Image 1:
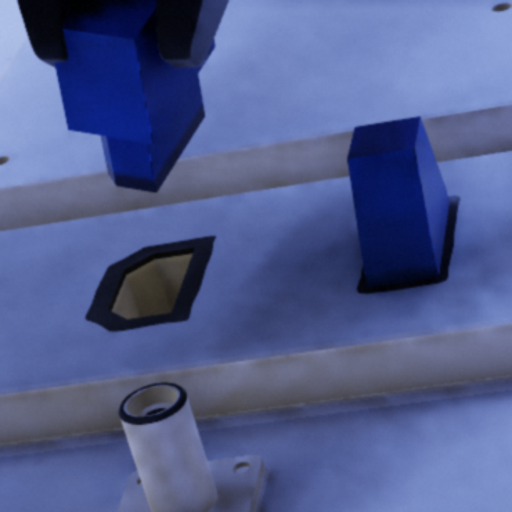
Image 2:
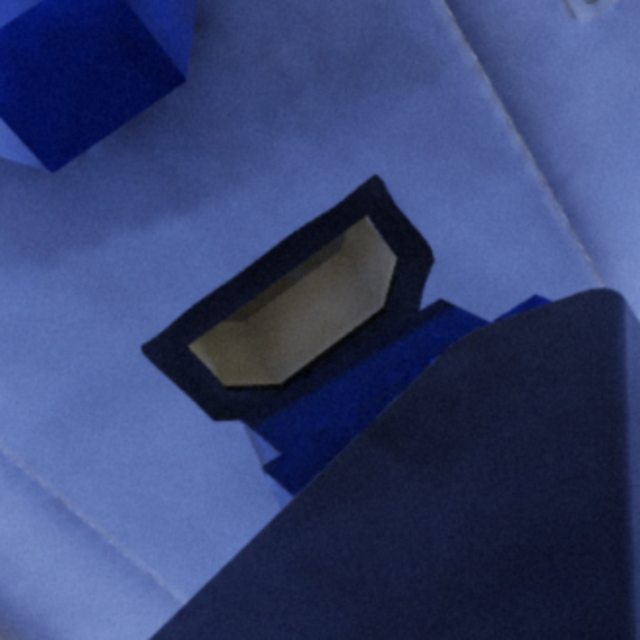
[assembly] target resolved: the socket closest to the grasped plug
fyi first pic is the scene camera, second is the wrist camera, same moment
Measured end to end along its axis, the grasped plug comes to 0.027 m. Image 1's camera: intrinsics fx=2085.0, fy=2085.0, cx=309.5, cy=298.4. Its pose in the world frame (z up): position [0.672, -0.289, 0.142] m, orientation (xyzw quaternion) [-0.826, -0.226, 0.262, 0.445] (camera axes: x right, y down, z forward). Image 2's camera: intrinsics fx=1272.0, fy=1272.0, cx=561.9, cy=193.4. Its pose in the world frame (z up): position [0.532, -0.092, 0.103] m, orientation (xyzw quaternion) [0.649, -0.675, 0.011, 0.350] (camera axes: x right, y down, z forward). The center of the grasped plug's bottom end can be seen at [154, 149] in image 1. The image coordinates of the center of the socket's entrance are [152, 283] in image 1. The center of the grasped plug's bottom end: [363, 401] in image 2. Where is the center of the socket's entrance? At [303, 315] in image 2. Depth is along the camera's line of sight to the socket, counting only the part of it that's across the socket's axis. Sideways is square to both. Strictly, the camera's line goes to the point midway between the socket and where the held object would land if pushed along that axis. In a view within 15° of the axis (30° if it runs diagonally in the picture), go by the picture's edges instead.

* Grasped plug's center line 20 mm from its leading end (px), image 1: [132, 27]
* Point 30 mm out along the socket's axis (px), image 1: [91, 89]
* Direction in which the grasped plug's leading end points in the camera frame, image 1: [0.09, 0.73, 0.68]
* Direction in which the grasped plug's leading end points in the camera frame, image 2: [-0.58, -0.18, 0.79]
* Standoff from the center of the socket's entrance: 20 mm
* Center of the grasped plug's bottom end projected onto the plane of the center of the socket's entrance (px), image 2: [273, 264]
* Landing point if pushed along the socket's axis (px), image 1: [193, 279]

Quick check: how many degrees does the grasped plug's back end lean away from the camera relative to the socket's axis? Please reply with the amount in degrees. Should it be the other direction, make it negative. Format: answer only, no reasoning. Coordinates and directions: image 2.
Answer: -11

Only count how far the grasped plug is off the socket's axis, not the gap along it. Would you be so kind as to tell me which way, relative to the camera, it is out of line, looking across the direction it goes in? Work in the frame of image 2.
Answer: Toward the camera

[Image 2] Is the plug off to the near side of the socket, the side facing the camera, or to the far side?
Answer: near

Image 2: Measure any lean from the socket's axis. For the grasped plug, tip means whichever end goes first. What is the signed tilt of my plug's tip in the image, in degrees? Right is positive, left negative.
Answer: -12°

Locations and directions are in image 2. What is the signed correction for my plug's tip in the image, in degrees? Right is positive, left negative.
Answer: 12°

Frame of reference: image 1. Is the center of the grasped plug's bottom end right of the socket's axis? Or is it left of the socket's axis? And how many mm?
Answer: Right, 6 mm
